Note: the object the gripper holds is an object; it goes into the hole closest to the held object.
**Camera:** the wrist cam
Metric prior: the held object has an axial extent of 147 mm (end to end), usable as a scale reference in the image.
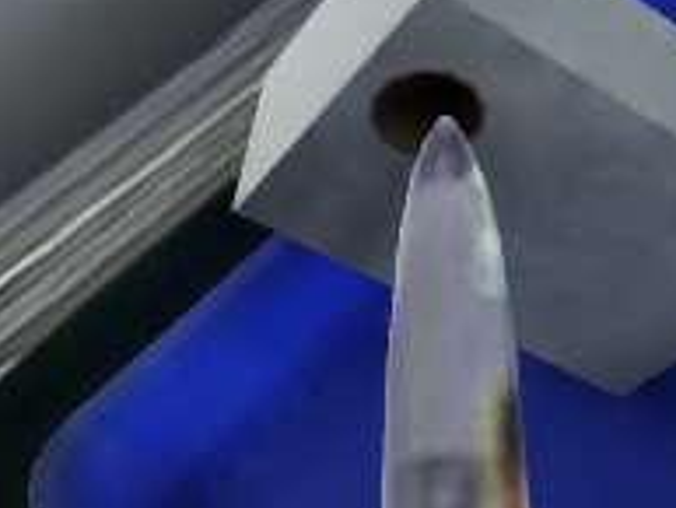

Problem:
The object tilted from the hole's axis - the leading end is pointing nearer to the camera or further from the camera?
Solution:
further
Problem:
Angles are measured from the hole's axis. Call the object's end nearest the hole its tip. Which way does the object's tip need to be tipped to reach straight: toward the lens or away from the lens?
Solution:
Toward the lens, by 5.0°.
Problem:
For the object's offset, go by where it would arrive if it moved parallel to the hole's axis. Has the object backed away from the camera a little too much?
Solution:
No
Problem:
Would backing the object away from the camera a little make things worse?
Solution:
No
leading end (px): (445, 120)
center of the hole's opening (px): (427, 114)
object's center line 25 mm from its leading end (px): (448, 235)
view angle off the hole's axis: 41.3°
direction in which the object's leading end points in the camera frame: [0.04, -0.51, 0.86]
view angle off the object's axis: 36.7°
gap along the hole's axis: 3.3 mm
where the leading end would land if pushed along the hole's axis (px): (445, 106)
